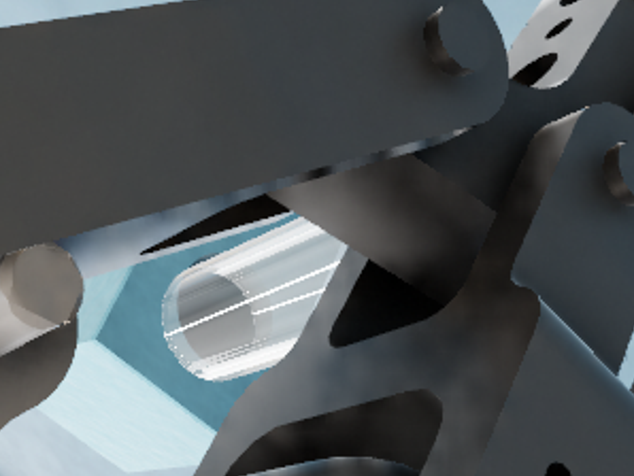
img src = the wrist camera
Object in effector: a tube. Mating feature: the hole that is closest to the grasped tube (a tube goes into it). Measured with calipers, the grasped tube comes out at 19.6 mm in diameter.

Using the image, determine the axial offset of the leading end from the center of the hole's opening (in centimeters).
0.20
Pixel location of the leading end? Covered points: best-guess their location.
(210, 323)
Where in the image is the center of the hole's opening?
(226, 311)
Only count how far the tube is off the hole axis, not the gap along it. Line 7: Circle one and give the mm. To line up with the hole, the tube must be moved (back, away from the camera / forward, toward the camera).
Back, away from the camera, 5.4 mm
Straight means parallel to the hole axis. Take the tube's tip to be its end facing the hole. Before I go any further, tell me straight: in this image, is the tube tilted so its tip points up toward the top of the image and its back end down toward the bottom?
No
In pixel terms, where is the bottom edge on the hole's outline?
(241, 368)
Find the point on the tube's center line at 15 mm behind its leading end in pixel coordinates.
(264, 302)
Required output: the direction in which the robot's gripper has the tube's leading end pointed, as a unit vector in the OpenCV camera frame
[-0.55, 0.22, 0.81]
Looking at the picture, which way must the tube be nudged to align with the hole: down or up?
Up
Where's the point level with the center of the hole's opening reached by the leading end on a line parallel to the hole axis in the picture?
(203, 325)
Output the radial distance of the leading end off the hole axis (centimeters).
0.56
